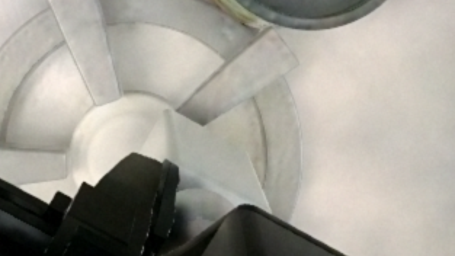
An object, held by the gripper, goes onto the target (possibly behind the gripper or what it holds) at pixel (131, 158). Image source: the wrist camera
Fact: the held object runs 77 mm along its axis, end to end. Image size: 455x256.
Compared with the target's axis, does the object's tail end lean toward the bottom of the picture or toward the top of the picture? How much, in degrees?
4° down
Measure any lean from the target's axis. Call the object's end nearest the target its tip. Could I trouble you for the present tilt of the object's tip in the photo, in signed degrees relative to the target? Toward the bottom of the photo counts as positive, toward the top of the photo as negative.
-4°
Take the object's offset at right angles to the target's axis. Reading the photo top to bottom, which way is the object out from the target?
Toward the bottom
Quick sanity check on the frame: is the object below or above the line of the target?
Below
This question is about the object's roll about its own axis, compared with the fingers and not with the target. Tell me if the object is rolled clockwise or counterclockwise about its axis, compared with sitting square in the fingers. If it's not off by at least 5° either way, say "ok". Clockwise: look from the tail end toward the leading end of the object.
ok
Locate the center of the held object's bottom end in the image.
[184, 171]
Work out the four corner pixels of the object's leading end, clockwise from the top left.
[165, 105], [250, 152], [202, 235], [117, 190]
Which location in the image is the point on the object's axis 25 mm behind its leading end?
[188, 196]
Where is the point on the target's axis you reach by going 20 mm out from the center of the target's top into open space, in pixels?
[127, 170]
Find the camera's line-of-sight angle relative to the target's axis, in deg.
12
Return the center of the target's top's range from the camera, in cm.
20.9 cm
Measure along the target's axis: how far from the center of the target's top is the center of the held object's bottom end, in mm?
Hard to tell from nearly end-on: roughly 0 to 19 mm. A look from the side would settle it.
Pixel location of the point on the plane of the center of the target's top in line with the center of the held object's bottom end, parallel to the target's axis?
[183, 161]
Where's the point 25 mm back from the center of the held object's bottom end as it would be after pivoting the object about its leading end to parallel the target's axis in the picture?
[186, 190]
